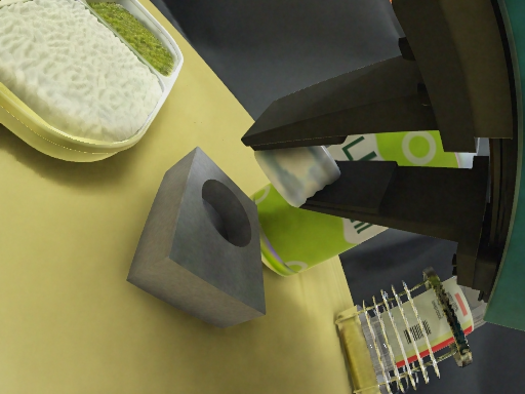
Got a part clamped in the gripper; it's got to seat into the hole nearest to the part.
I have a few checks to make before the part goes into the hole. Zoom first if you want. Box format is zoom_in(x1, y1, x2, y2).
zoom_in(170, 70, 380, 280)
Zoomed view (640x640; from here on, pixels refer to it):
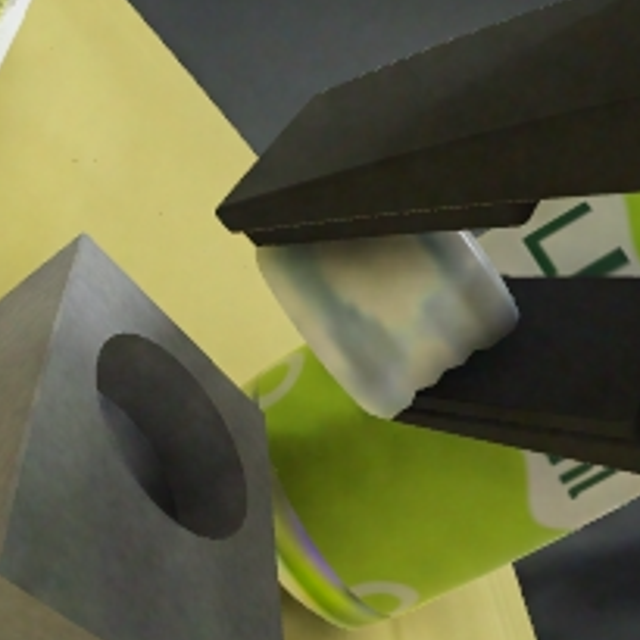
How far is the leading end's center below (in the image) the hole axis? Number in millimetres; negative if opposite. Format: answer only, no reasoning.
-1.5
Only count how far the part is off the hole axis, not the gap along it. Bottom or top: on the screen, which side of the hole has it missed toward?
top
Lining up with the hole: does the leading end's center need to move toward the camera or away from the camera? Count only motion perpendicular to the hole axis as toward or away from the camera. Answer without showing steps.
toward
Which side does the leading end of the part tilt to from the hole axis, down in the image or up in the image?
down
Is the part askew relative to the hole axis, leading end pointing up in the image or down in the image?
down
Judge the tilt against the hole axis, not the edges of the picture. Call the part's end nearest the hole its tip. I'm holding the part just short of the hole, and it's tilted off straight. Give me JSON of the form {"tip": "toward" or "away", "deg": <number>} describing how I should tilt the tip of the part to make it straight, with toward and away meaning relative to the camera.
{"tip": "away", "deg": 7}
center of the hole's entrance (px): (177, 433)
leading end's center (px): (317, 334)
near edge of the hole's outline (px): (125, 465)
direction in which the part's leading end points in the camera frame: [-0.79, 0.58, 0.20]
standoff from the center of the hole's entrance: 22.9 mm
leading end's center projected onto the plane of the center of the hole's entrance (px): (181, 417)
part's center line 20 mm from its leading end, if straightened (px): (449, 253)
